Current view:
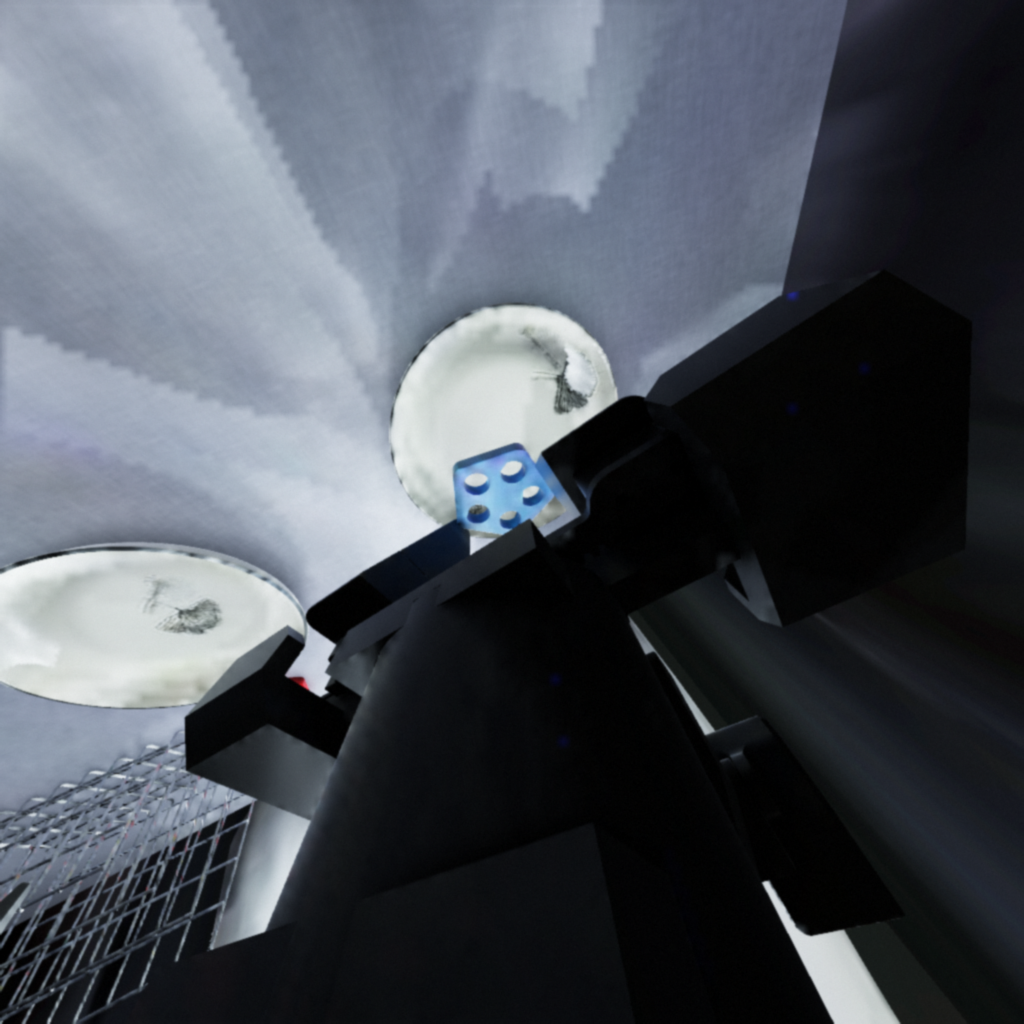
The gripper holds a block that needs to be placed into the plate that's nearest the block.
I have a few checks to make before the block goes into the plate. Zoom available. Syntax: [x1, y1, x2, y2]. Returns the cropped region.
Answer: [90, 0, 650, 560]
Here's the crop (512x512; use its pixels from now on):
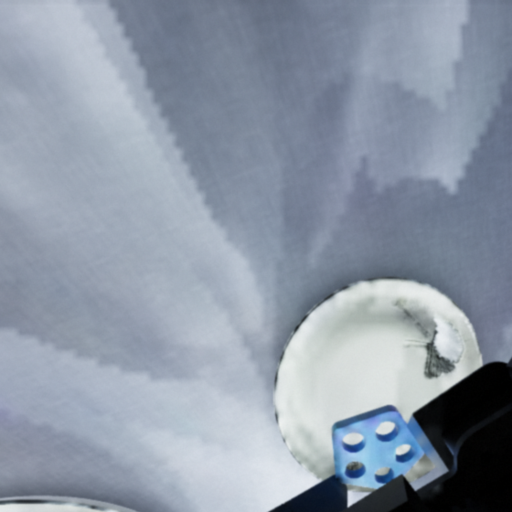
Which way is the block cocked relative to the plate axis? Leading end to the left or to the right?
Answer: right
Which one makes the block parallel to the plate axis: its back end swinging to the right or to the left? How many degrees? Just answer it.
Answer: 8 deg right
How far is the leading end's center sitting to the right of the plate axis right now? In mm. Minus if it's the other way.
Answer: -34.4
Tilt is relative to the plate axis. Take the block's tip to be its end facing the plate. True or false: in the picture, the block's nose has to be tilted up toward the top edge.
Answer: False
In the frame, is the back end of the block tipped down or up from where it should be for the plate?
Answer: down
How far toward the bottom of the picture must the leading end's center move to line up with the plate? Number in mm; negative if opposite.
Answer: 8.0
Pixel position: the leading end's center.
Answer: [374, 447]
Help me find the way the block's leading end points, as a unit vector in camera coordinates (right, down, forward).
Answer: [-0.18, -0.60, 0.78]
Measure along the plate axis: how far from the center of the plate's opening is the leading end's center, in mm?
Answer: 72.1 mm
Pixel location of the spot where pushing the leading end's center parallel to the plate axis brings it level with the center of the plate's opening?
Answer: [348, 403]
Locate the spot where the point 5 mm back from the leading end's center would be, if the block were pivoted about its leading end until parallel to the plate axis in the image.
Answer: [377, 452]
